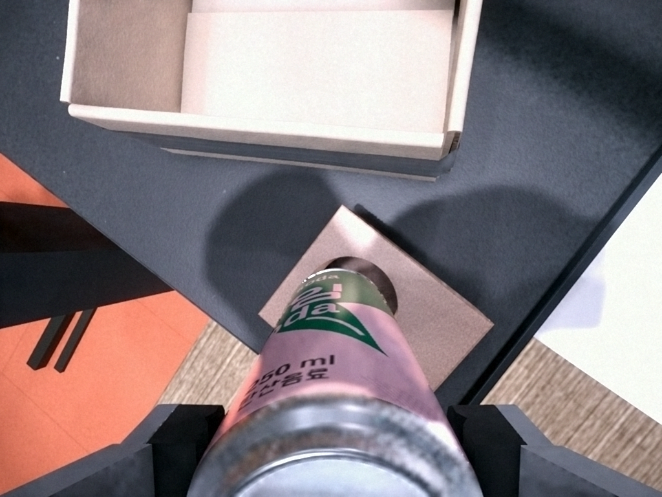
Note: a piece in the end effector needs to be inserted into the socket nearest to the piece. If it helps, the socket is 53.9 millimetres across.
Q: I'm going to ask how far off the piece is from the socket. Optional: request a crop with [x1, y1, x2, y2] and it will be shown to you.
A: [90, 147, 440, 497]
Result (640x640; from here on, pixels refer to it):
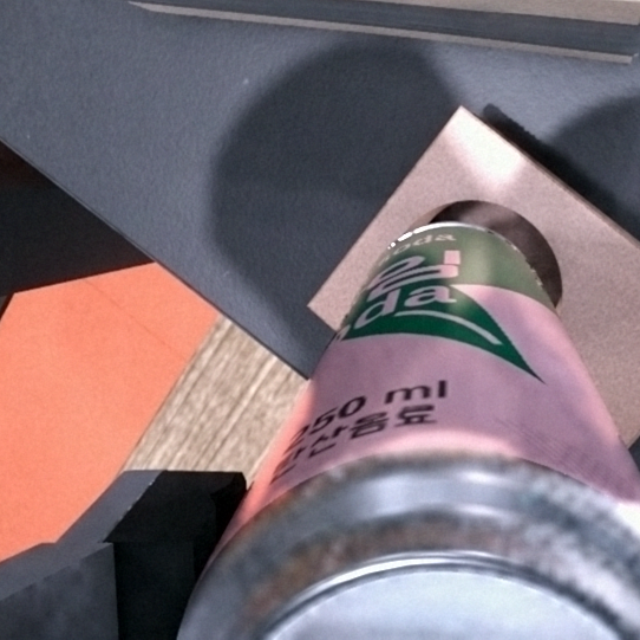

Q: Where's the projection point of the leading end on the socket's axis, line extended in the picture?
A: [464, 297]

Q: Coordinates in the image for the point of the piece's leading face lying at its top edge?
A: [452, 220]

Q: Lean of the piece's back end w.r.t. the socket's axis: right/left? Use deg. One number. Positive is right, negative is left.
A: 10

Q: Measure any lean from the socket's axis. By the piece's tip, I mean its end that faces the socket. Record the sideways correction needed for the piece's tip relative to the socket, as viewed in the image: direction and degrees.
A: Right, 10°

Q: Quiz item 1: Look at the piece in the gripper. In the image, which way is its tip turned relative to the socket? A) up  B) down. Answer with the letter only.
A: A

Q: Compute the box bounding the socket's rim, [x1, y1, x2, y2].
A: [387, 200, 561, 377]

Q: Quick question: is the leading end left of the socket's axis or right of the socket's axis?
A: Left

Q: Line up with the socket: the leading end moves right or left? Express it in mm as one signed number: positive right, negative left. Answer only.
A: 3.7

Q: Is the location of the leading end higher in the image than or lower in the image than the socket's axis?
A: Lower

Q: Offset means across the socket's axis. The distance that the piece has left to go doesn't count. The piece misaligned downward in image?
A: Yes

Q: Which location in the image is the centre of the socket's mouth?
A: [472, 289]

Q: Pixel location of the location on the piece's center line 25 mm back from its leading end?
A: [451, 341]

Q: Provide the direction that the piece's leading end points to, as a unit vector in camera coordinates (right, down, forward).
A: [0.02, -0.11, 0.99]

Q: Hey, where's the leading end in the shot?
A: [452, 311]

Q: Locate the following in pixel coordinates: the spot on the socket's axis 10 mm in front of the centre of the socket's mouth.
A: [467, 295]

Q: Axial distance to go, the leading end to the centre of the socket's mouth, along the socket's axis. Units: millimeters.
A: Hard to tell from nearly end-on: roughly 10 to 31 mm. A look from the side would settle it.

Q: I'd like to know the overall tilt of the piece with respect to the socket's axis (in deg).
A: 11
